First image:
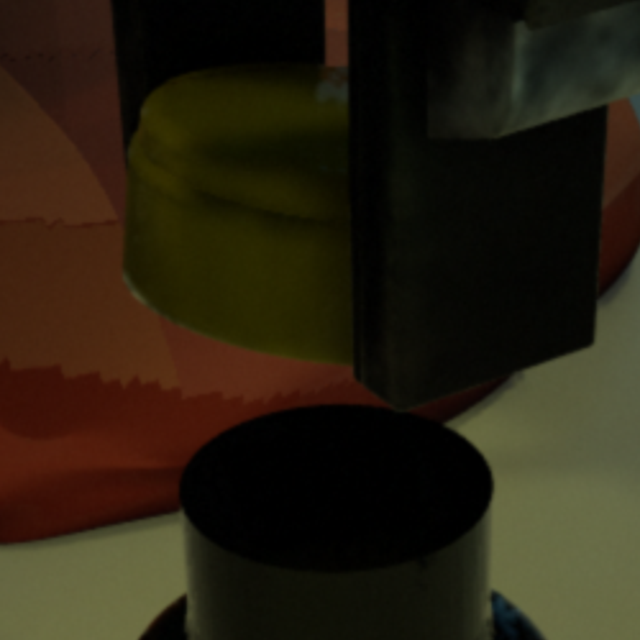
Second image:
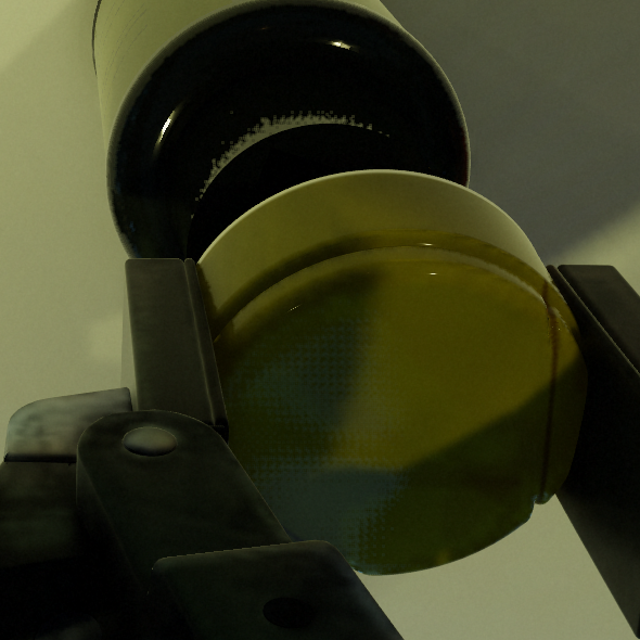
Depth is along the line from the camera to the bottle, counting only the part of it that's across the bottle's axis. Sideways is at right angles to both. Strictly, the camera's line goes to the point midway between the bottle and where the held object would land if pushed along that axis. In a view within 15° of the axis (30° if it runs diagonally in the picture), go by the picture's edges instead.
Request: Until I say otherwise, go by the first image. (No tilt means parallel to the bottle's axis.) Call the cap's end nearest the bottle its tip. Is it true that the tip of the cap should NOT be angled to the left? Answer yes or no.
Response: yes
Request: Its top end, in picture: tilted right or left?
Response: right
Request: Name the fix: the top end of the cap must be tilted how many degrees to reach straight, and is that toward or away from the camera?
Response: 6 degrees toward the camera
